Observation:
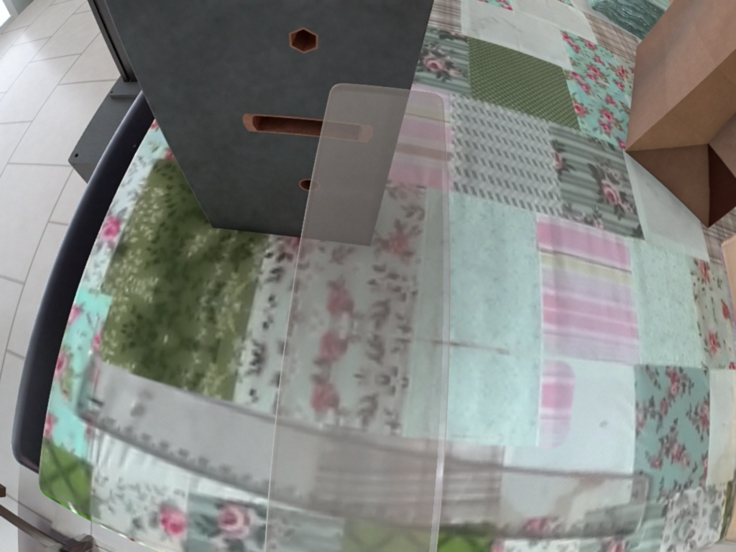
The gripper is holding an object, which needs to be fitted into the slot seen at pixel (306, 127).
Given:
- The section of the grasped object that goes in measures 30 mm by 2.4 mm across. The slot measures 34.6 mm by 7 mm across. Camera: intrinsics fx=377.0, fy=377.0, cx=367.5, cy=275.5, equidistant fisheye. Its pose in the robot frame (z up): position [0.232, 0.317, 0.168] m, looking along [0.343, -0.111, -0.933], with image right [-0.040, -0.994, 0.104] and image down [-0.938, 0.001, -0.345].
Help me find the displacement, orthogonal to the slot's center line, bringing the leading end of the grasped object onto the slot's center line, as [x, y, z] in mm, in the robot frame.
[3.0, 22.0, -19.9]

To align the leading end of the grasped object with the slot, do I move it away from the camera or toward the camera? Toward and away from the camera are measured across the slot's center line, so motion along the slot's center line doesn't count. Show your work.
Leading end at (387, 89), slot at (306, 127)
Gap along the axis ≈ 0.4 mm
Pushed straight in, it lands at (387, 88)
Its miss has a component of 52.7 px toward the camera
Scale that way ≈ 2.44 px/mm
Offset = 52.7 / 2.44 = 21.6 mm
Answer: away

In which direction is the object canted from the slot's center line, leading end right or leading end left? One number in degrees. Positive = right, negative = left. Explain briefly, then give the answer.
Leading end at (387, 89)
50 mm back along its center line: (374, 263)
If it were straight, that would be at (370, 261)
The difference has a component of 4.7 px right
At about 5.07 px/mm, that's 4.7 / 5.07 = 0.9 mm
Its back end leans asin(0.9 / 50) = 1° that way, so its leading end points left
Answer: -1

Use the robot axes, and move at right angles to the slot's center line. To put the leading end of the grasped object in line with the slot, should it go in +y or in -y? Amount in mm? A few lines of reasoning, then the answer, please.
Move right ≈ -20.5 mm, along [-0.13, -0.99, -0.08]
Move away from the camera ≈ 21.6 mm, along [0.01, 0.08, -1.00]
y: -20.5 × -0.99 + 21.6 × 0.08 = 22.0 mm
Answer: +y, 22.0 mm

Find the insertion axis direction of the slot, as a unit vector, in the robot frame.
[0.99, -0.13, 0.00]

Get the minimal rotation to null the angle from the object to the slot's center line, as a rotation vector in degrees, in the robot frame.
[0, 1, -1]

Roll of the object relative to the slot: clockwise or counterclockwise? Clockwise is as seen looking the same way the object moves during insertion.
counterclockwise

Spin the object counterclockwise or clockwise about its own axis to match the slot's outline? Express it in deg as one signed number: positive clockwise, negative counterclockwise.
3
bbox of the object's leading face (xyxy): [333, 81, 441, 99]
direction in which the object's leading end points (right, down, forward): [0.08, -0.94, 0.34]
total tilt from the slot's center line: 1 deg
